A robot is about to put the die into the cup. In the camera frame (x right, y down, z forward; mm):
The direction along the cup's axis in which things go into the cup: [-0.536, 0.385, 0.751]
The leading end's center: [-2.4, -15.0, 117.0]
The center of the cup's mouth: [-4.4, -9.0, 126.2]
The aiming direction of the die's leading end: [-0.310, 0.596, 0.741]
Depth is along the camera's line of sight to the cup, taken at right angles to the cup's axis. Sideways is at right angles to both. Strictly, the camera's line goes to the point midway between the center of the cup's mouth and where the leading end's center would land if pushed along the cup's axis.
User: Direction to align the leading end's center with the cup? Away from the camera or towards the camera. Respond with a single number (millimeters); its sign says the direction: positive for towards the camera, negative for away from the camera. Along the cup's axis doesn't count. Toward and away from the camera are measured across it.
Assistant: -1.7

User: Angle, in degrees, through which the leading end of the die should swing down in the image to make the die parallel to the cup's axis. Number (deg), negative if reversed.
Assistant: -18

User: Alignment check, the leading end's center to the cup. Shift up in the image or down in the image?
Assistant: down
